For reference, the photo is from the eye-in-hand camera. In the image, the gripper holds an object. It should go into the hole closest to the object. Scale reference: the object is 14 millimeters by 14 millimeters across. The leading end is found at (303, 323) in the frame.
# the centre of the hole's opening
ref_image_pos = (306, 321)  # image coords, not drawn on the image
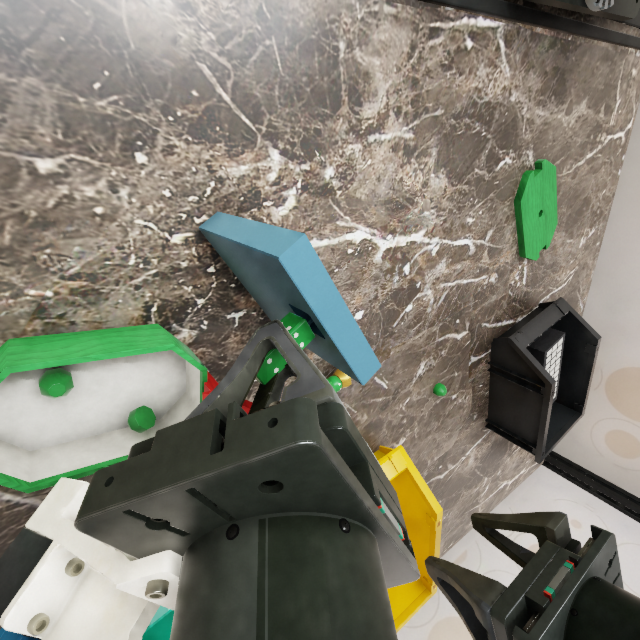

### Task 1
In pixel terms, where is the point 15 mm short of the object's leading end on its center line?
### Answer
(282, 343)
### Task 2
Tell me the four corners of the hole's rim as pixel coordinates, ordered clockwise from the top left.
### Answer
(287, 302), (308, 314), (326, 340), (305, 327)
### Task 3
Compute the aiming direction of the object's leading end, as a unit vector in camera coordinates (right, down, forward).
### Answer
[0.67, -0.66, 0.34]
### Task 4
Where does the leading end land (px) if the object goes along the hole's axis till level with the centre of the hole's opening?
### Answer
(305, 321)
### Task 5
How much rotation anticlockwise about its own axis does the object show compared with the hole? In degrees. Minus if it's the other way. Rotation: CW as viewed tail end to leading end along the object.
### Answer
-1.1
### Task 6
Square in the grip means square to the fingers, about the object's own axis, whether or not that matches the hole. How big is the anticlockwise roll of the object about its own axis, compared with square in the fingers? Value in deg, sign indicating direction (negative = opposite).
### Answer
-0.6
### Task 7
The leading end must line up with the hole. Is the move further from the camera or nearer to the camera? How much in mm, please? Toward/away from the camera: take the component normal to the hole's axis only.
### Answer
Can't tell exactly from this view: probably between 12.0 mm nearer and 1.0 mm nearer. I'd look again from closer, or from another side.
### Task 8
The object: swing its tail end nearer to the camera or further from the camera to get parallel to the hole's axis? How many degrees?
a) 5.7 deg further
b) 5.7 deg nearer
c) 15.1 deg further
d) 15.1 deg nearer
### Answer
a
